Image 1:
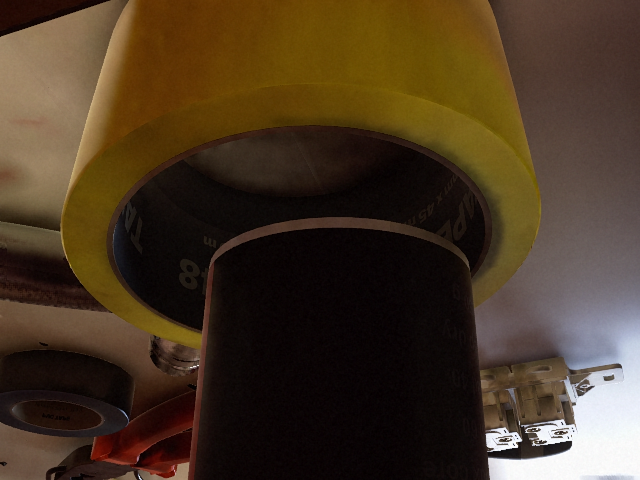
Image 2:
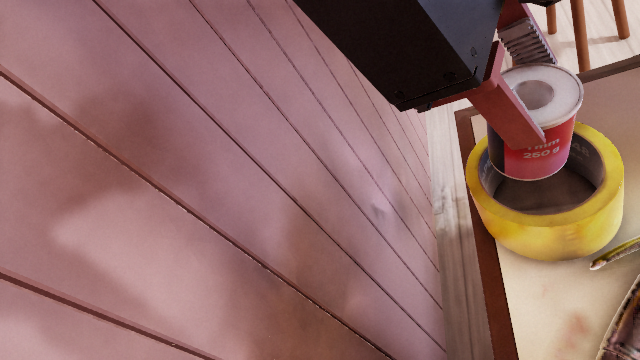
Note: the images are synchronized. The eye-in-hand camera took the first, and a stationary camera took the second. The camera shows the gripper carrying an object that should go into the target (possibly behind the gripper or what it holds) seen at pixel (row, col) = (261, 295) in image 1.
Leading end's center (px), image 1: (338, 276)
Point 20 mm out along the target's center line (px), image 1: (293, 346)
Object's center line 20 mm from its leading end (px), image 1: (338, 375)
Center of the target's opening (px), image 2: (535, 167)
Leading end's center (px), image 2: (527, 151)
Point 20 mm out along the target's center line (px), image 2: (531, 149)
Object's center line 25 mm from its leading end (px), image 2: (528, 129)
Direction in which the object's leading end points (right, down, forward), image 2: [0.36, 0.55, 0.75]
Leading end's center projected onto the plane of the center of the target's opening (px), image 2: (528, 157)
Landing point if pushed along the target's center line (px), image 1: (337, 246)
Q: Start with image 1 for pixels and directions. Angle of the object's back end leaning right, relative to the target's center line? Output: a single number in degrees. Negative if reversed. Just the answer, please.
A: -1.1
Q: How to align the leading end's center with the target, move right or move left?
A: Left
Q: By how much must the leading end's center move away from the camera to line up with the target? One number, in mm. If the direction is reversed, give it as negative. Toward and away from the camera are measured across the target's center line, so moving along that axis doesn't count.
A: 5.8
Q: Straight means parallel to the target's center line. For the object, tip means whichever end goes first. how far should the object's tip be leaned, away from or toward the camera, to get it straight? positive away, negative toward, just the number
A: +9.2°
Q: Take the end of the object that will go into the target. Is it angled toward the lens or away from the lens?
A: Toward the lens
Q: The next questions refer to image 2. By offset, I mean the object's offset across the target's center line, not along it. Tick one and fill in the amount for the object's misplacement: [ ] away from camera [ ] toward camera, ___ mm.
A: Away from camera, 10.3 mm
